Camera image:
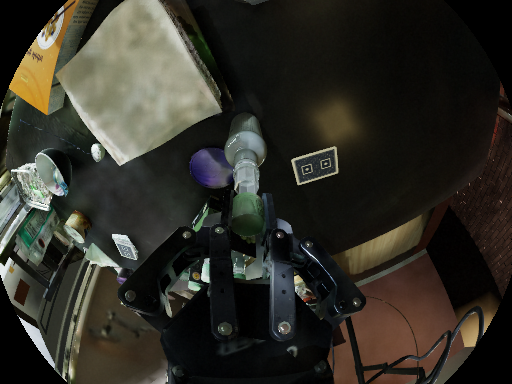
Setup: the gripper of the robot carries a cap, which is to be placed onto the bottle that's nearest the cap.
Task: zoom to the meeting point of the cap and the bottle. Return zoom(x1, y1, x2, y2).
zoom(190, 150, 290, 250)
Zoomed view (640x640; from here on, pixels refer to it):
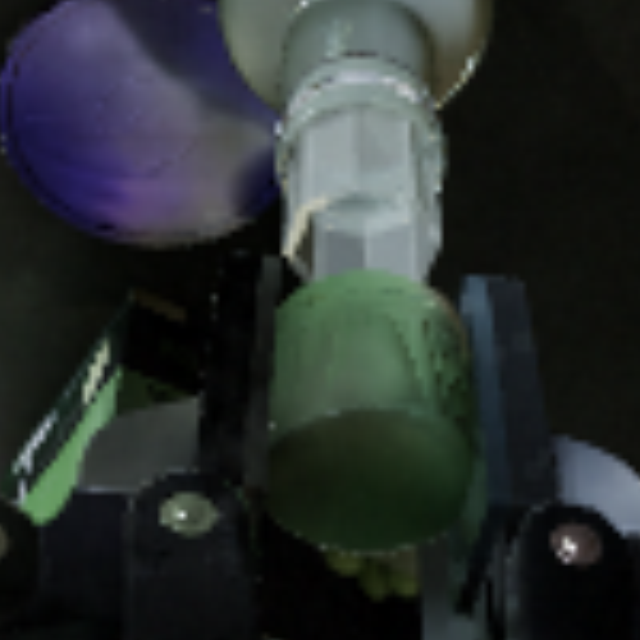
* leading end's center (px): (365, 348)
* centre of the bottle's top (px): (363, 246)
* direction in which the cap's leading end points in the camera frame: [-0.05, -0.63, 0.78]
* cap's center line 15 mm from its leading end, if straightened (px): (368, 438)
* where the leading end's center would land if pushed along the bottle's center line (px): (363, 269)

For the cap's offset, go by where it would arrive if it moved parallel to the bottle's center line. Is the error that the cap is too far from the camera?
Yes

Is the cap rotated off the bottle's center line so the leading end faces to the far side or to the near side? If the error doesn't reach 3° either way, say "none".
none
